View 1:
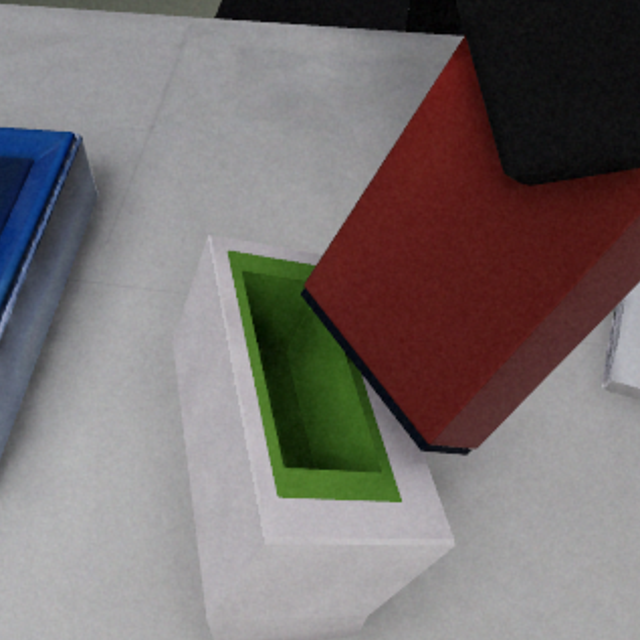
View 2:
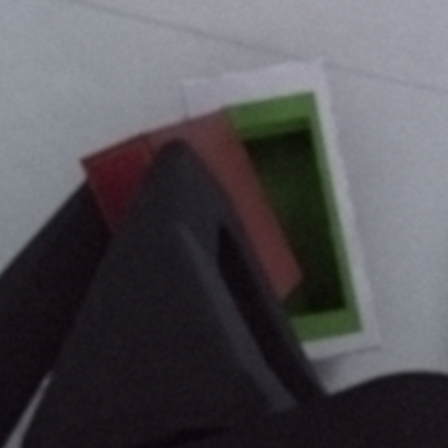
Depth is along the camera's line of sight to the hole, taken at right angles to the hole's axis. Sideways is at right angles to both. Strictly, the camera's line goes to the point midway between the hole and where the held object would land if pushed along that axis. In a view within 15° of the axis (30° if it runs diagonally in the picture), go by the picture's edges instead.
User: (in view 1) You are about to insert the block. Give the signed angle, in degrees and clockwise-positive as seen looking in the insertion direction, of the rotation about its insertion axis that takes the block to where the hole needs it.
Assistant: +12°

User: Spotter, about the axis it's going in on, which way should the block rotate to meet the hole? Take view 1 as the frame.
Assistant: Clockwise

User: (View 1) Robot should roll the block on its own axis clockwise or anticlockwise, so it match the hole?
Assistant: clockwise

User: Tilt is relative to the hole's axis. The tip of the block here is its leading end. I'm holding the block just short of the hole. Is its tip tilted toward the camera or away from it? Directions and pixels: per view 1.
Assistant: Toward the camera.

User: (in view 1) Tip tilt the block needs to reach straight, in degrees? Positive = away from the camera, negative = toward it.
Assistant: +18°

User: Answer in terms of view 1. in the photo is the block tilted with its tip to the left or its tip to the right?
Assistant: left

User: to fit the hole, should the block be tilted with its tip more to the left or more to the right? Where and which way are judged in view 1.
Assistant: right

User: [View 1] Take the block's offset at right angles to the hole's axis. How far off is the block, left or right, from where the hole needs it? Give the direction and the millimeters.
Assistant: 9 mm right

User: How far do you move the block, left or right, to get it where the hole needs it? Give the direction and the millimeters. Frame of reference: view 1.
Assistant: 9 mm left
